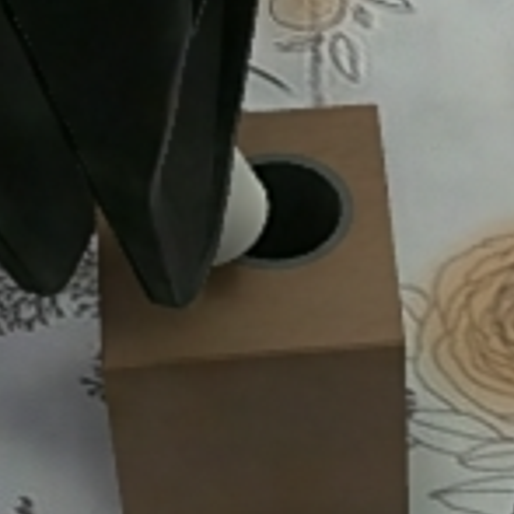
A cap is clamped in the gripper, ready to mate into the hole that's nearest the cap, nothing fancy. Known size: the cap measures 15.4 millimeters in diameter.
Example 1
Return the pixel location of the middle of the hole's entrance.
(276, 210)
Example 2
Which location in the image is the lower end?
(214, 219)
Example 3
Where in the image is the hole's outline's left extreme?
(210, 215)
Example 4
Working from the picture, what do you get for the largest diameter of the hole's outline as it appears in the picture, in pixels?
132 px
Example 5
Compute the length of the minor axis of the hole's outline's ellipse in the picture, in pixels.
98 px
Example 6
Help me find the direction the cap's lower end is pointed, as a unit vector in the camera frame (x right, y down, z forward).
[0.19, 0.47, 0.86]
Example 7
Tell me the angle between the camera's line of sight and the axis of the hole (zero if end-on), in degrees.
40°
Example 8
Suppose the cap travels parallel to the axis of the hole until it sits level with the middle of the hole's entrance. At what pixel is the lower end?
(217, 247)
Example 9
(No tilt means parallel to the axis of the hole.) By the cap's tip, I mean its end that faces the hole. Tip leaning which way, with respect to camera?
Away from the camera.
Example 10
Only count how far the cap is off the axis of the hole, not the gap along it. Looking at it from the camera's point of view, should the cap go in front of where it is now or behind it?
behind
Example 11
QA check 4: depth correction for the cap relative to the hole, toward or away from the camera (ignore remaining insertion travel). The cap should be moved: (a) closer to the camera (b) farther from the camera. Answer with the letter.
b
